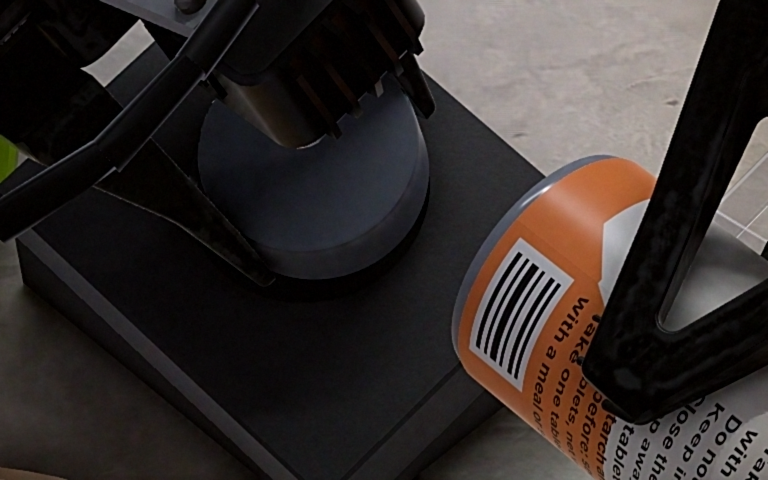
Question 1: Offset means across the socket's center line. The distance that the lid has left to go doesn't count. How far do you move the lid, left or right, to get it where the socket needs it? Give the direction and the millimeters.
3.2 mm left

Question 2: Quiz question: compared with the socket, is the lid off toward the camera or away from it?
Toward it

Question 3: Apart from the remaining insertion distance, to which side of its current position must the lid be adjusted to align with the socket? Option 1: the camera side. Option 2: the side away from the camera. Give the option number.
2

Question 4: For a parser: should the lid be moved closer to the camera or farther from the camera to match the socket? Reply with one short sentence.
It should be moved farther from the camera.

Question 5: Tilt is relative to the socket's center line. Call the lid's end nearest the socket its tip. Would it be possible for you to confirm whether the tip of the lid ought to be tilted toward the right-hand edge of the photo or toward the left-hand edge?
It ought to be tilted toward the left-hand edge.

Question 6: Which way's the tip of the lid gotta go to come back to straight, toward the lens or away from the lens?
Toward
